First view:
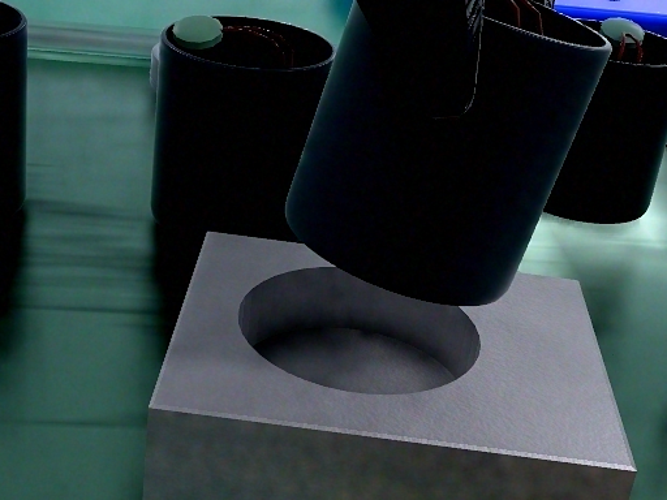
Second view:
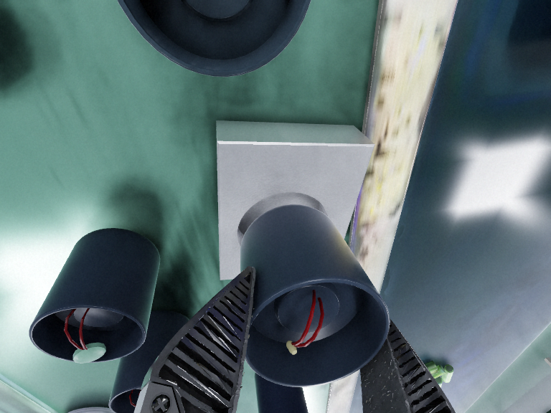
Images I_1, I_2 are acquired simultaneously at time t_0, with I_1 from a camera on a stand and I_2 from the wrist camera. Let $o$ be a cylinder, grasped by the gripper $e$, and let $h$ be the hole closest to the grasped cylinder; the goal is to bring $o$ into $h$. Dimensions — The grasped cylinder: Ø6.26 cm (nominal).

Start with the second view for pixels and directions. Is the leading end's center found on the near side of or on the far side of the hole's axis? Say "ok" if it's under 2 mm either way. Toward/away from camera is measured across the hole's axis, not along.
Near side

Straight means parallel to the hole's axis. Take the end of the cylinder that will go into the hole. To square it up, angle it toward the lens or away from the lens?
Toward the lens
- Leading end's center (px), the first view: [395, 249]
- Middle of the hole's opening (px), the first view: [359, 324]
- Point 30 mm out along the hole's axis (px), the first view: [375, 226]
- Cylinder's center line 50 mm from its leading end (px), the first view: [463, 72]
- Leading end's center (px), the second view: [290, 247]
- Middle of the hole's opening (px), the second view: [283, 231]
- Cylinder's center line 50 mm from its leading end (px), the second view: [307, 305]
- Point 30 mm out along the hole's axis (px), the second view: [293, 262]
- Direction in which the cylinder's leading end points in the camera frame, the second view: [-0.12, -0.42, 0.90]
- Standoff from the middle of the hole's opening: 23.3 mm
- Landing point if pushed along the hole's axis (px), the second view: [282, 224]
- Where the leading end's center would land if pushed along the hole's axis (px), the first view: [382, 324]
